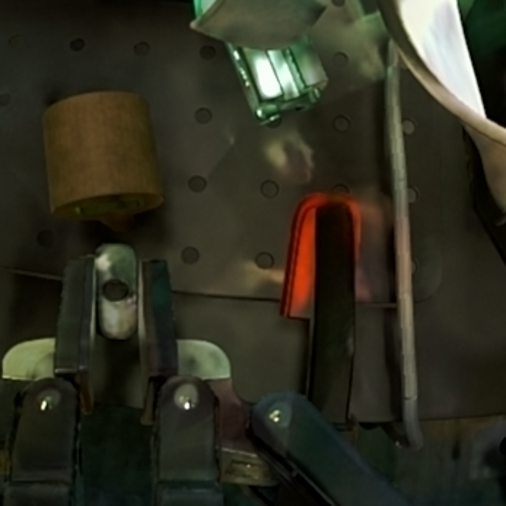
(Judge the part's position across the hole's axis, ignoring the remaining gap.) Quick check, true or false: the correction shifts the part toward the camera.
False

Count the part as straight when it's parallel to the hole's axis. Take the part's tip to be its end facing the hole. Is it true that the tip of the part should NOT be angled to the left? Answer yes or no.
no

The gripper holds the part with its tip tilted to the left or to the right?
The tip is tilted to the right.
